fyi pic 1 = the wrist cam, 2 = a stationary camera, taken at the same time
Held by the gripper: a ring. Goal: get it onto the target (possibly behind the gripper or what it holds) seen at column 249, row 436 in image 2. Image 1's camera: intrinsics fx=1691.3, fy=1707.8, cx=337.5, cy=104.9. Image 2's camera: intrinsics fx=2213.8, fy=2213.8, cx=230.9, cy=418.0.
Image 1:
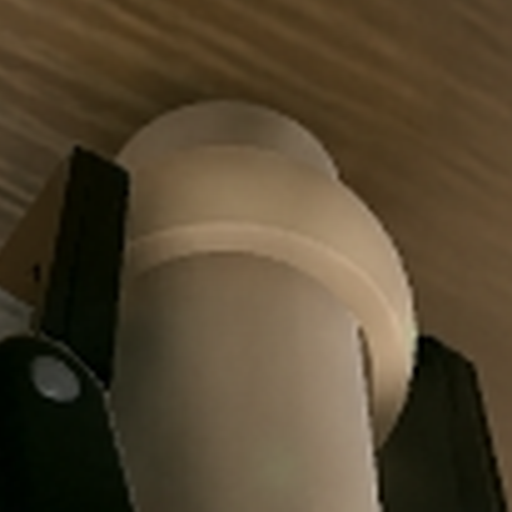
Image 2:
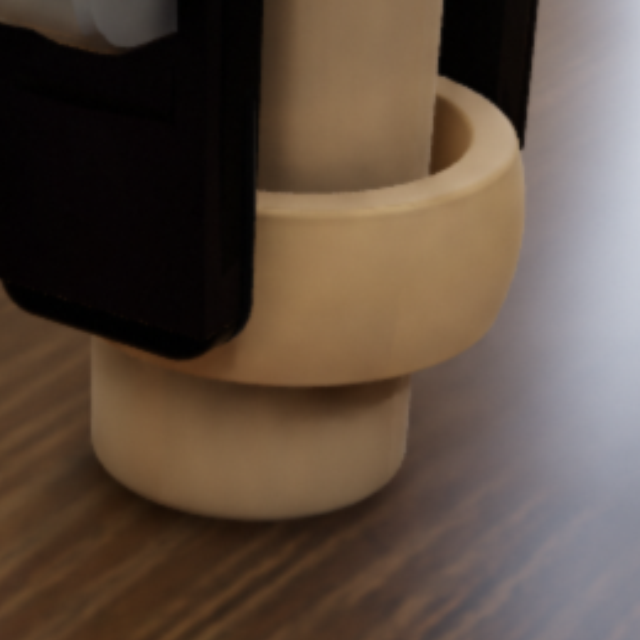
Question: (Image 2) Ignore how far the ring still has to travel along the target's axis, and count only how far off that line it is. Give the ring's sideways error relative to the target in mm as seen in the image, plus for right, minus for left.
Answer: +1.9 mm
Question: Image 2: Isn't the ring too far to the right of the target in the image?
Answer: Yes
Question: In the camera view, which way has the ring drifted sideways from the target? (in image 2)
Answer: To the right
